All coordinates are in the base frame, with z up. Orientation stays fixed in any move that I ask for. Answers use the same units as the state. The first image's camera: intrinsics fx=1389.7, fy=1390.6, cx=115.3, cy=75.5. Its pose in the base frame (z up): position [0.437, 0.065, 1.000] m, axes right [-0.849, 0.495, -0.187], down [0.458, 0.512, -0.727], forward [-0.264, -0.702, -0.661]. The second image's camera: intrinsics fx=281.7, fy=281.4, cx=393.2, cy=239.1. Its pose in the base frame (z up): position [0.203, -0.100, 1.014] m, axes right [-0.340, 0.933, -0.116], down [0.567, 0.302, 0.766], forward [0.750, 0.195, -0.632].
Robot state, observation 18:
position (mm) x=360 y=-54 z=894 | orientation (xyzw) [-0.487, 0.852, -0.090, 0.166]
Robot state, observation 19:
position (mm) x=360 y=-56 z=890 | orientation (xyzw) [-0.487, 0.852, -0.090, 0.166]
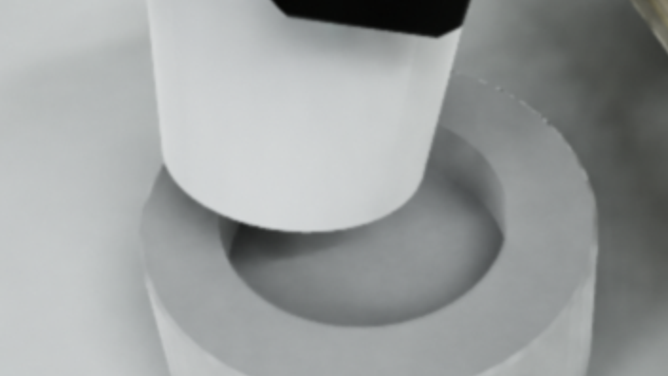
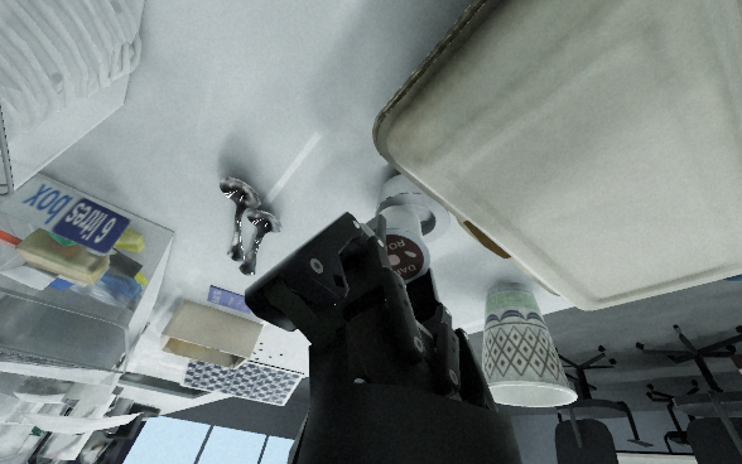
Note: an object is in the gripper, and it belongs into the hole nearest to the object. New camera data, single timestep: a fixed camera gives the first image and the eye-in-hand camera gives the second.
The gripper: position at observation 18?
x=360 y=-54 z=894
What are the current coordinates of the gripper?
x=360 y=-56 z=890
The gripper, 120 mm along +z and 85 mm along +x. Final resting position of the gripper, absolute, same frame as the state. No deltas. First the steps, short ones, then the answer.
Now at x=360 y=-56 z=890
Move by x=85 y=0 z=120
x: 360 + 85 = 445
y: -56 + 0 = -56
z: 890 + 120 = 1010
Final answer: x=445 y=-56 z=1010
